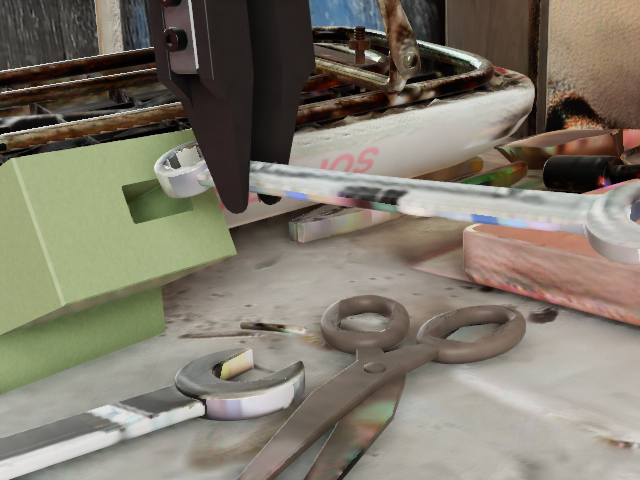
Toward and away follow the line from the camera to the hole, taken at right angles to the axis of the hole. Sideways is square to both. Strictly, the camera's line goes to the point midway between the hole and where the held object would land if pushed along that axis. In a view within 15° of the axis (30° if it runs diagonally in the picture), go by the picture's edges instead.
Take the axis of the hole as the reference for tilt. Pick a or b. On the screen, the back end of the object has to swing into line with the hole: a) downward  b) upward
b
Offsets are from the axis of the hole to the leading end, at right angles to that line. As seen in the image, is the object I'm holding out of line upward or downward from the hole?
upward
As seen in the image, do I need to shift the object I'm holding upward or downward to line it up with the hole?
downward
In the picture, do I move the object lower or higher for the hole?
Move it lower in the picture.
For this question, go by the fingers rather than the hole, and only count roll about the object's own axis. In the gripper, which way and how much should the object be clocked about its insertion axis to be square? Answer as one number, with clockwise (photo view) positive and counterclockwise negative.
22°
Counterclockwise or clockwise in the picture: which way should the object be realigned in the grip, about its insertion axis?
clockwise
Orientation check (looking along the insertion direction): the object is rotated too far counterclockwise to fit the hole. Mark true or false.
True
